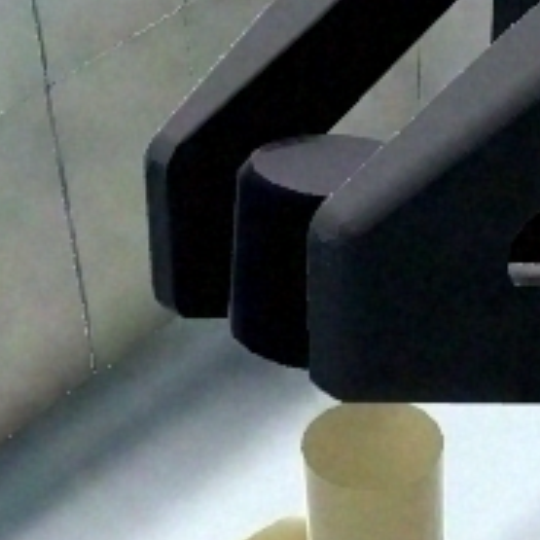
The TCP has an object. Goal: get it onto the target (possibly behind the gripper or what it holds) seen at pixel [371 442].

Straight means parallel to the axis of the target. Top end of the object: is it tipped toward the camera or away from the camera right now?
away

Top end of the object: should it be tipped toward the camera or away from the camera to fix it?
toward

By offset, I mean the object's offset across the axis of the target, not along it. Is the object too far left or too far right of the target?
left

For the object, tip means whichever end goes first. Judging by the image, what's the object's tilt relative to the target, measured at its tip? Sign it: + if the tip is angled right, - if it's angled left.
-8°

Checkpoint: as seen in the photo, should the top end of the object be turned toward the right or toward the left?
left

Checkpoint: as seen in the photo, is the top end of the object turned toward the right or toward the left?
right

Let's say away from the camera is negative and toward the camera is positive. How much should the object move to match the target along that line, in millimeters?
+0.9 mm

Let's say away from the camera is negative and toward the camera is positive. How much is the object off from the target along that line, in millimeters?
-0.9 mm
